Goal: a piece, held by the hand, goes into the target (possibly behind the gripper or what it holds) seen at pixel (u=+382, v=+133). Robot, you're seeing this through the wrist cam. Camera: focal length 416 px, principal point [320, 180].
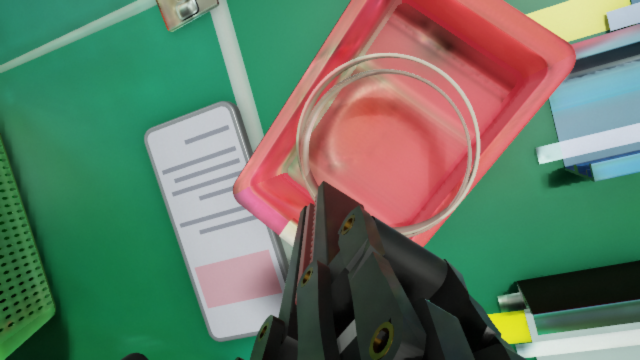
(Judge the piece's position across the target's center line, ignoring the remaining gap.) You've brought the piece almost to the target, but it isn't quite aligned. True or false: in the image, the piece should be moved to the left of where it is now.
True
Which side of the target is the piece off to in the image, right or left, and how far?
Right, 2.7 mm
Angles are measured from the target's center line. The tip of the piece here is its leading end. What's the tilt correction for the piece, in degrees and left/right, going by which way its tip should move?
3° left
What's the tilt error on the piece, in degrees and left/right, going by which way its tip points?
3° right
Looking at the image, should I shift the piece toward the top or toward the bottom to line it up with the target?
Shift it toward the top of the image.
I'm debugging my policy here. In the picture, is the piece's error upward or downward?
Downward
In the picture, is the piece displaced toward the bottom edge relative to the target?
Yes
